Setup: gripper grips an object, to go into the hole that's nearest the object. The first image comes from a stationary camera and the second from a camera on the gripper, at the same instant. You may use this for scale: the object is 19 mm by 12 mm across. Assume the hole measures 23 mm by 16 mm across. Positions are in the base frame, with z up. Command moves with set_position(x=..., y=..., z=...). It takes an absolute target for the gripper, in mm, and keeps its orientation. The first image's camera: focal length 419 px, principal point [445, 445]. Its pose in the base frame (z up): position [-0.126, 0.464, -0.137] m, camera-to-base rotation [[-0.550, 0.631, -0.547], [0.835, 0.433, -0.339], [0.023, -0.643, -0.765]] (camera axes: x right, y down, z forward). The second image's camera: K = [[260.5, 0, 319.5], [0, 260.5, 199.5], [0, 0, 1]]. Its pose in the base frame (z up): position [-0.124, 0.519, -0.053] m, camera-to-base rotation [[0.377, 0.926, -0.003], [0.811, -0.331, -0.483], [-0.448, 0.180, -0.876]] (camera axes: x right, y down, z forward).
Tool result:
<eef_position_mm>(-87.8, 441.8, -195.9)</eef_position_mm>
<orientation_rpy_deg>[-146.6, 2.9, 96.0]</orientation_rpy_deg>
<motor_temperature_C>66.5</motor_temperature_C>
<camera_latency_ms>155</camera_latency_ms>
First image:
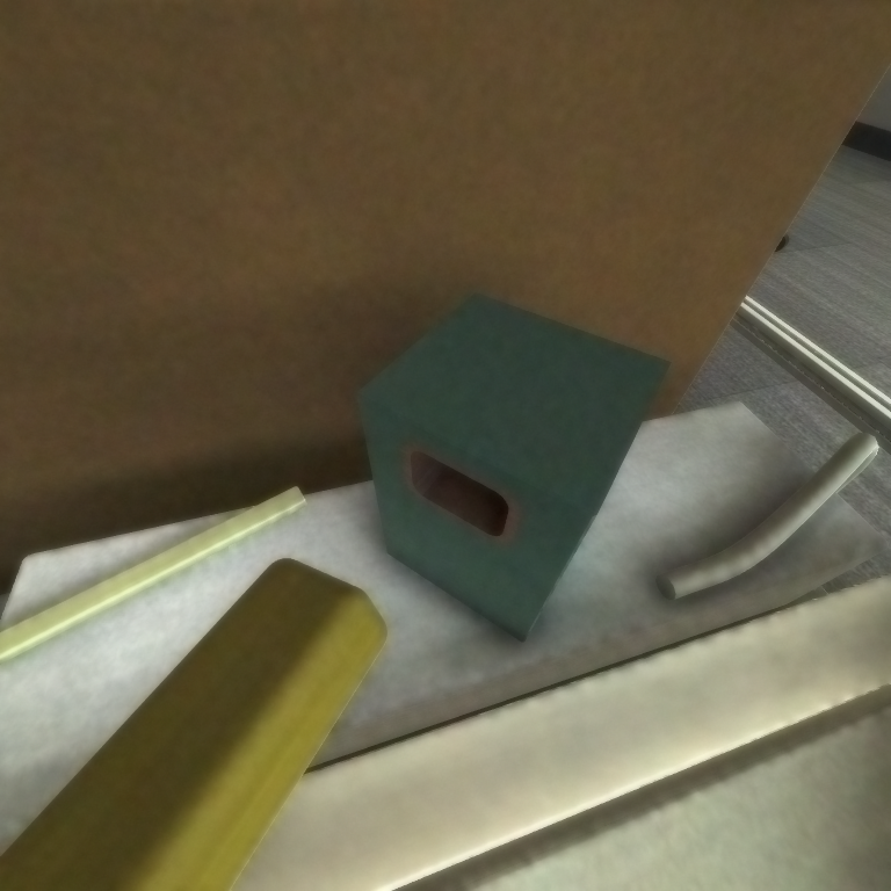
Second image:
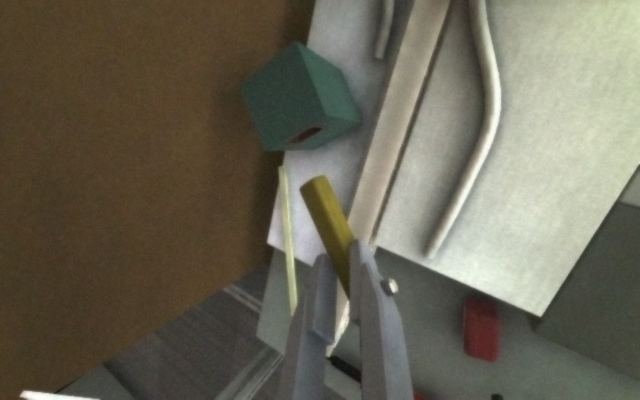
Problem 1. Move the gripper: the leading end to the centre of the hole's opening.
set_position(x=-118.3, y=443.5, z=-208.1)
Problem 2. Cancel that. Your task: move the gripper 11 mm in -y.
set_position(x=-87.8, y=430.8, z=-195.9)
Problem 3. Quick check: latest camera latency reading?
155 ms
